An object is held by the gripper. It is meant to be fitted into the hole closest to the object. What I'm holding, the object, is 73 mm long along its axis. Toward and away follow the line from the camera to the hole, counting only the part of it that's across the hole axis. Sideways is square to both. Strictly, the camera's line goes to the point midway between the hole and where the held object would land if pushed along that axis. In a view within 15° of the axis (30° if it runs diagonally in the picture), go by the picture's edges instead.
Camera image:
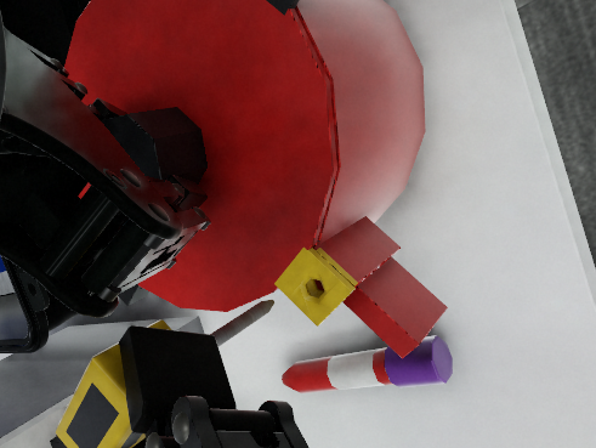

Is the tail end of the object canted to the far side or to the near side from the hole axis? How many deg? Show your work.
Leading end at [272, 301]
50 mm back along its center line: [164, 373]
If it were straight, that would be at [163, 376]
The difference has a component of 2.3 px to the near side
At about 2.67 px/mm, that's 2.3 / 2.67 = 0.9 mm
Its tail end leans asin(0.9 / 50) = 1° that way, so its leading end points to the far side
Final answer: 1 deg to the near side

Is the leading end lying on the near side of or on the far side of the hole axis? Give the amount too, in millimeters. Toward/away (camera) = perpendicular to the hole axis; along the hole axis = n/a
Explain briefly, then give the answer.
Leading end at [272, 301], hole at [312, 289]
Gap along the axis ≈ 14.3 mm
Pushed straight in, it lands at [295, 285]
Its miss has a component of 11.6 px to the far side
Scale that way ≈ 2.68 px/mm
Offset = 11.6 / 2.68 = 4.3 mm
Final answer: 4.3 mm to the far side

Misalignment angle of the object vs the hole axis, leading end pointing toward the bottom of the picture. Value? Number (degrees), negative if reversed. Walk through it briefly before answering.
Leading end at [272, 301]
50 mm back along its center line: [164, 373]
If it were straight, that would be at [163, 376]
The difference has a component of 1.9 px toward the top of the picture
At about 4.3 px/mm, that's 1.9 / 4.3 = 0.4 mm
Its tail end leans asin(0.4 / 50) = 0° that way
Final answer: 0

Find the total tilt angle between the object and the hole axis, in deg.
1
